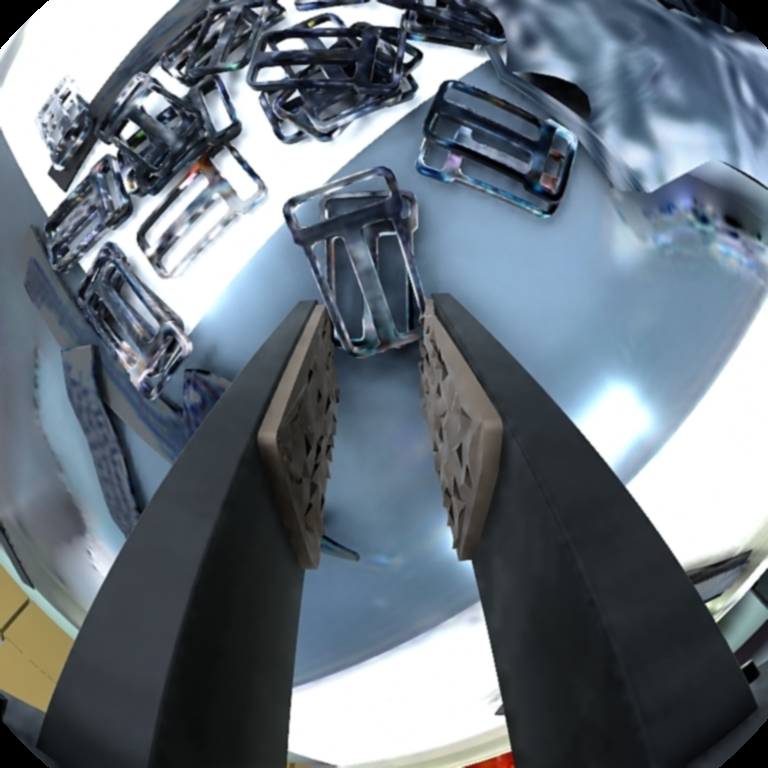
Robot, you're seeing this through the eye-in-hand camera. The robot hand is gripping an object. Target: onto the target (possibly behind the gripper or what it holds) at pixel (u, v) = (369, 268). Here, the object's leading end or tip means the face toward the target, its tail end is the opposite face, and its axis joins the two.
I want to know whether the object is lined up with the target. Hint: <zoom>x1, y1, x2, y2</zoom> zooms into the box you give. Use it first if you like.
<zoom>170, 50, 510, 390</zoom>
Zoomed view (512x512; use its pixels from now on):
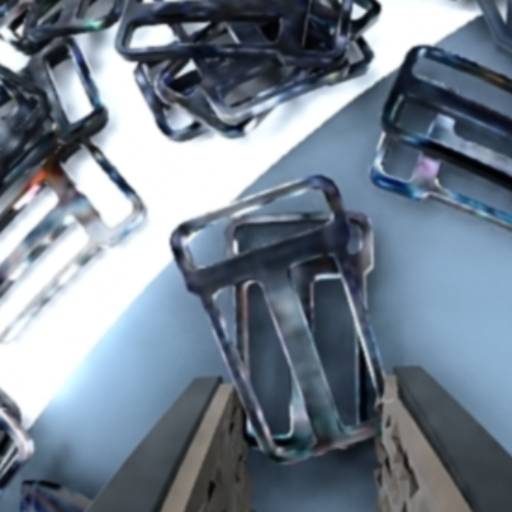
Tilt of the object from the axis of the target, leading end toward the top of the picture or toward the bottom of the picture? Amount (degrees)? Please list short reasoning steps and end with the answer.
Leading end at [293, 326]
10 mm back along its center line: [292, 341]
If it were straight, that would be at [288, 319]
The difference has a component of 22.3 px toward the bottom of the picture
At about 8.72 px/mm, that's 22.3 / 8.72 = 2.6 mm
Its tail end leans asin(2.6 / 10) = 15° that way, so its leading end points toward the top of the picture
Answer: 15° up
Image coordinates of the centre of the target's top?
[300, 328]
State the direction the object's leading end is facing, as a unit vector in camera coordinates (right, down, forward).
[-0.04, -0.49, 0.87]
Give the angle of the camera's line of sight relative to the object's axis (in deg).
10
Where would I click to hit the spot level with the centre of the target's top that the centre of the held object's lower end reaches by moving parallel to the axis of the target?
[295, 329]
